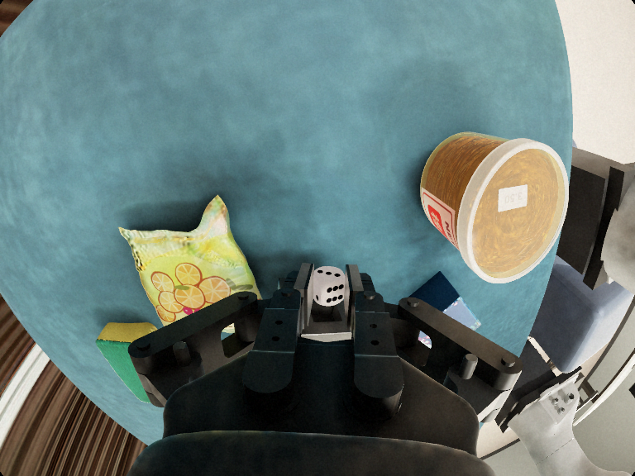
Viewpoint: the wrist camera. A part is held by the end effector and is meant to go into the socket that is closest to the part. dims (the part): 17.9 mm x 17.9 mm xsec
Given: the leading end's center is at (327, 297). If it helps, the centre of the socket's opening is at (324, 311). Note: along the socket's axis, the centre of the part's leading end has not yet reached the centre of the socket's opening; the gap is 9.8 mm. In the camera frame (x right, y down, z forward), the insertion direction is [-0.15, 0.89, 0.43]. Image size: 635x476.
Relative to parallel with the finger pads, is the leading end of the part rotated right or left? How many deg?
0 degrees
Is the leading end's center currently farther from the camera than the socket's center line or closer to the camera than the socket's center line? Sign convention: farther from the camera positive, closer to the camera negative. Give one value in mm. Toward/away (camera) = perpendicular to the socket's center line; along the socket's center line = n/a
2.3
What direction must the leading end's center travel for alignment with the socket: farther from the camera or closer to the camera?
Closer
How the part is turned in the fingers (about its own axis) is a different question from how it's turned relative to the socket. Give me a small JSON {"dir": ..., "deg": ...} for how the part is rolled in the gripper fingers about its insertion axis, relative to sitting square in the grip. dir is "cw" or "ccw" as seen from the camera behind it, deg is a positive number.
{"dir": "ccw", "deg": 28}
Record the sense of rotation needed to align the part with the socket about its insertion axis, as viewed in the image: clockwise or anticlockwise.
clockwise
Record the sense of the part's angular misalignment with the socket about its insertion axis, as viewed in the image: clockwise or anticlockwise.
anticlockwise
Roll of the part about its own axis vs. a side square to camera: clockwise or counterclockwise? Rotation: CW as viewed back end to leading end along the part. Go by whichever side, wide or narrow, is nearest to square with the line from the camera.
Counterclockwise
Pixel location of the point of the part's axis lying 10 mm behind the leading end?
(328, 284)
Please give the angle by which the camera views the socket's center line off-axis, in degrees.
50
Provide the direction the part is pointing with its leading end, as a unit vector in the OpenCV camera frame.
[-0.01, 0.91, 0.42]
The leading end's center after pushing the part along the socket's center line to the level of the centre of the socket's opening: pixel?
(324, 309)
